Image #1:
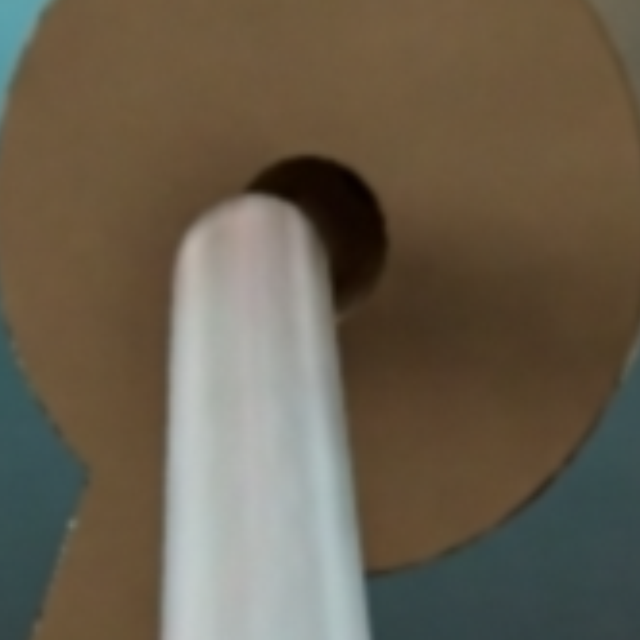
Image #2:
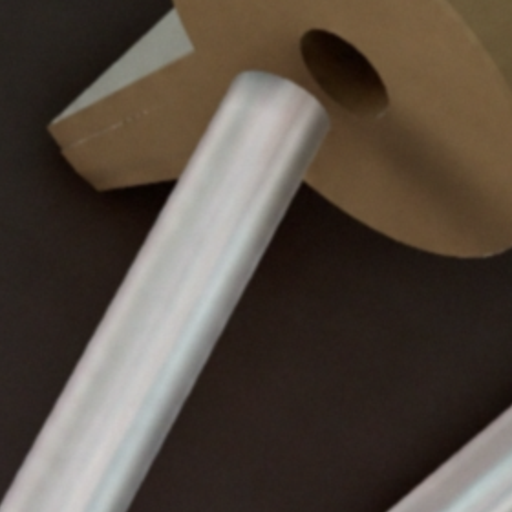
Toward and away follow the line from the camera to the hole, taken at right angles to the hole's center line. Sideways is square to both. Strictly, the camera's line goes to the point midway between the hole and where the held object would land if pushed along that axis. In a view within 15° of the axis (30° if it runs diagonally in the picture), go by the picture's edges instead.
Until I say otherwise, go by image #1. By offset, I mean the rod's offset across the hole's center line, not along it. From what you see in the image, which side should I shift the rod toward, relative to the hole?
The right
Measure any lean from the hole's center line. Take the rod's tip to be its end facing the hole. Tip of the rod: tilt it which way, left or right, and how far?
15° to the right
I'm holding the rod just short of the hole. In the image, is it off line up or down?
down
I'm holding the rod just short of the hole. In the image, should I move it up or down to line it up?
up
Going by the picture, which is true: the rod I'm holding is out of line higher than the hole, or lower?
lower
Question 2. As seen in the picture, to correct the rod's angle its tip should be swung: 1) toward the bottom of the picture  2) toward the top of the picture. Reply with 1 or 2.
1
